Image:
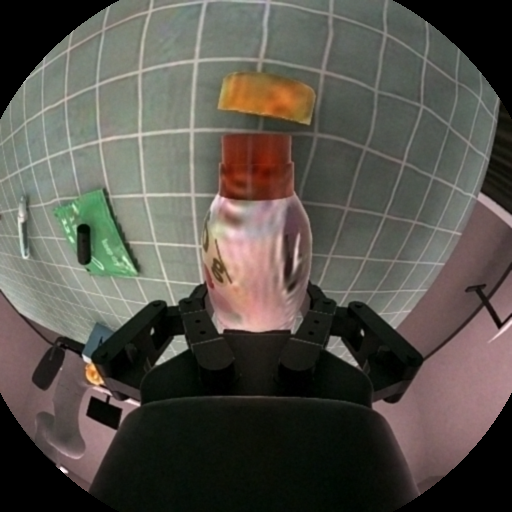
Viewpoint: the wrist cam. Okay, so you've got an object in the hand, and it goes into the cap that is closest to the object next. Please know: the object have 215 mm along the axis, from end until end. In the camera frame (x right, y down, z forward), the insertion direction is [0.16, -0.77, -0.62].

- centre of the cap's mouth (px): [264, 114]
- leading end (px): [256, 134]
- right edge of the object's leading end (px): [291, 135]
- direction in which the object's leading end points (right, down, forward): [-0.01, -0.86, -0.52]
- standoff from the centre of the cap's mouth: 10.9 mm
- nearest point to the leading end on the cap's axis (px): [260, 136]
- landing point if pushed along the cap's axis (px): [260, 114]
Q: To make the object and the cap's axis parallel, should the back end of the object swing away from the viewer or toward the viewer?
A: away
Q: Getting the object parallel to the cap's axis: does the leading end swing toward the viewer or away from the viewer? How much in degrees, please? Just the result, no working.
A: toward, 8°
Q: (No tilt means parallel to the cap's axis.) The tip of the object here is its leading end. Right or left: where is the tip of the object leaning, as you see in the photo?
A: left
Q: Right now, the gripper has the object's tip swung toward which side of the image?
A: Left
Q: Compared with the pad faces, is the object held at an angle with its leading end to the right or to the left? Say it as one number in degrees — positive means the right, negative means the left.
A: -1
